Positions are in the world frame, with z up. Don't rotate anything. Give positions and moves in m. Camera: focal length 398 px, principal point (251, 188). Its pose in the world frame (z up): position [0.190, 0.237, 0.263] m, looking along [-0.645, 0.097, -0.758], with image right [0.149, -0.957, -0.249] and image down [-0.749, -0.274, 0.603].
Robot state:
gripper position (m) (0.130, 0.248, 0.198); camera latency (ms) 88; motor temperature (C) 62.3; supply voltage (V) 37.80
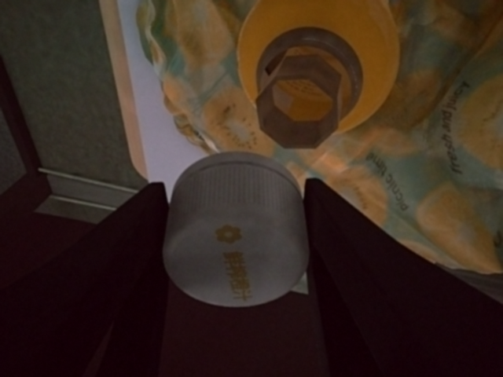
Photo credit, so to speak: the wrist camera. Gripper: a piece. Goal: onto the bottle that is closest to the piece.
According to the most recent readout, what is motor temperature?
62.3 C
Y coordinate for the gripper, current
0.248 m
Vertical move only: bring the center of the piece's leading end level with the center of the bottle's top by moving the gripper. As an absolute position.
(0.130, 0.248, 0.161)
